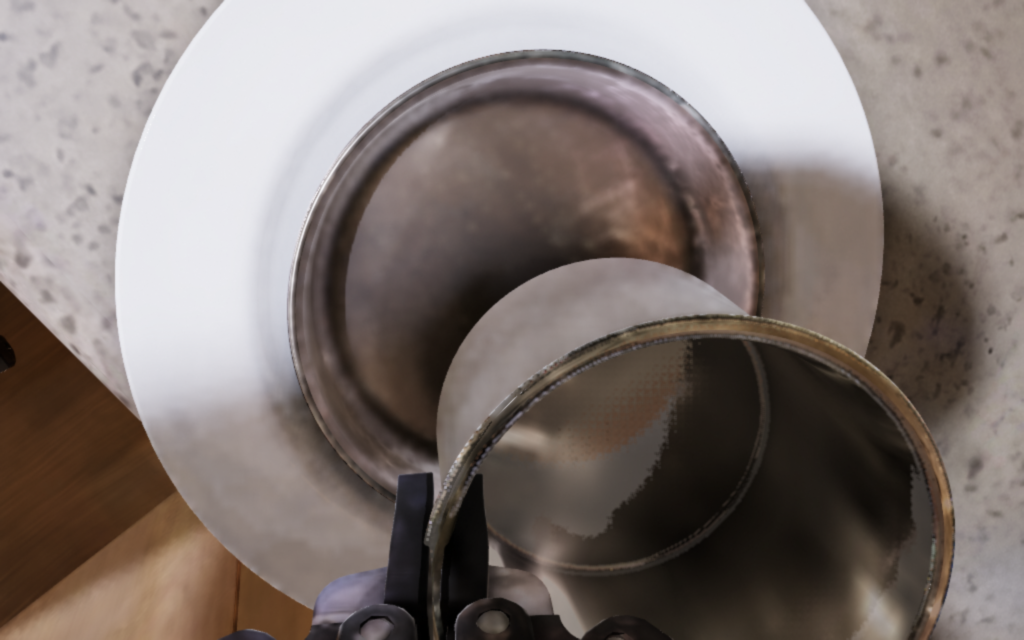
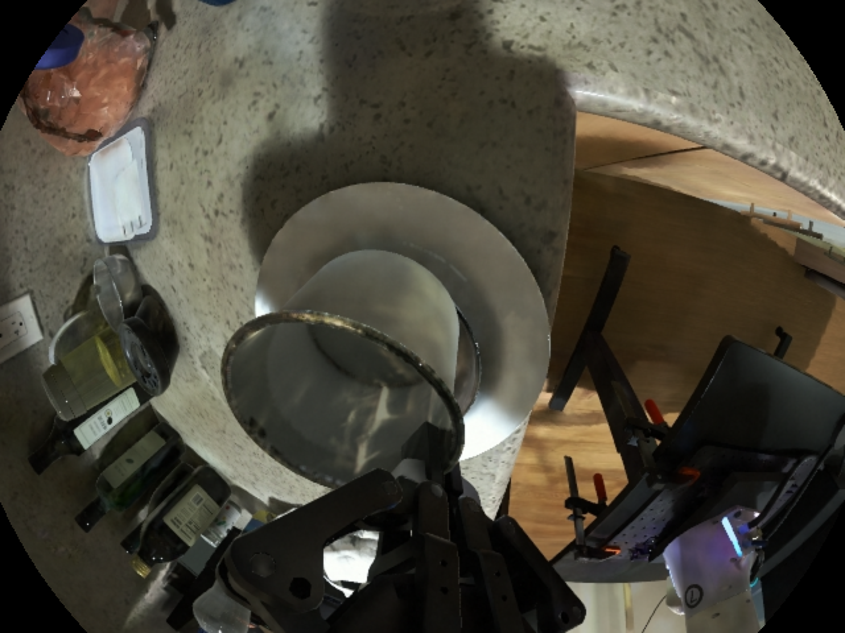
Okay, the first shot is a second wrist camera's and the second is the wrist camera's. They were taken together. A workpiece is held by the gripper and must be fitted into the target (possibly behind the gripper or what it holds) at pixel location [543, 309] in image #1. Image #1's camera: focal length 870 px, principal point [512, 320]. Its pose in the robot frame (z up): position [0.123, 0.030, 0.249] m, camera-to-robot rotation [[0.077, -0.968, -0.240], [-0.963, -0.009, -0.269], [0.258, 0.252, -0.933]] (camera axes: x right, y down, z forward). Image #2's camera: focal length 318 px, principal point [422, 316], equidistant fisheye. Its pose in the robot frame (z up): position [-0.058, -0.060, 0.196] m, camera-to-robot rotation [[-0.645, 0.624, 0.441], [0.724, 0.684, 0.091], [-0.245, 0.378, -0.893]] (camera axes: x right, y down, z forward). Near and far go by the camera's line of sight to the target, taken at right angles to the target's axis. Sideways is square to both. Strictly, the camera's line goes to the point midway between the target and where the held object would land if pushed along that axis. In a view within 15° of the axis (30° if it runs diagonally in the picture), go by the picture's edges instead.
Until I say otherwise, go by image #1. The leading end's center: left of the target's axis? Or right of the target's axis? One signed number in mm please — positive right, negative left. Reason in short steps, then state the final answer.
Leading end at [606, 422], target at [543, 309]
Gap along the axis ≈ 9.7 mm
Pushed straight in, it lands at [594, 410]
Its miss has a component of 52.2 px right
Scale that way ≈ 3.47 px/mm
Offset = 52.2 / 3.47 = 15.0 mm
So: 15.0
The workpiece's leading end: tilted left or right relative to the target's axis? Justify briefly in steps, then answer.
Leading end at [606, 422]
50 mm back along its center line: [654, 508]
If it were straight, that would be at [688, 506]
The difference has a component of 33.8 px left
At about 4.28 px/mm, that's 33.8 / 4.28 = 7.9 mm
Its tail end leans asin(7.9 / 50) = 9° that way, so its leading end points right
So: Right
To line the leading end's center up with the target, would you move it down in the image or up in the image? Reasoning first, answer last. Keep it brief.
Leading end at [606, 422], target at [543, 309]
Gap along the axis ≈ 9.7 mm
Pushed straight in, it lands at [594, 410]
Its miss has a component of 105.2 px down in the image
Scale that way ≈ 3.47 px/mm
Offset = 105.2 / 3.47 = 30.3 mm
So: Up
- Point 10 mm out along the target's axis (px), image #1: [555, 318]
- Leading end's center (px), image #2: [378, 325]
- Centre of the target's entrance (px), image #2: [378, 365]
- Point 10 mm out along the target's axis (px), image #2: [372, 373]
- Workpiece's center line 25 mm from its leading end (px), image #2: [366, 350]
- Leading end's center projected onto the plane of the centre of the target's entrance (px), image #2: [384, 319]
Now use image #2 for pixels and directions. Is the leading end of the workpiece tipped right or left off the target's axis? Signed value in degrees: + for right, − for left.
-9
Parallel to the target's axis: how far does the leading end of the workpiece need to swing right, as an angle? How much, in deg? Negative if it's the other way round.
9
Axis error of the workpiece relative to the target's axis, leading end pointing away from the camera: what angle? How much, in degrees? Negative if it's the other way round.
0
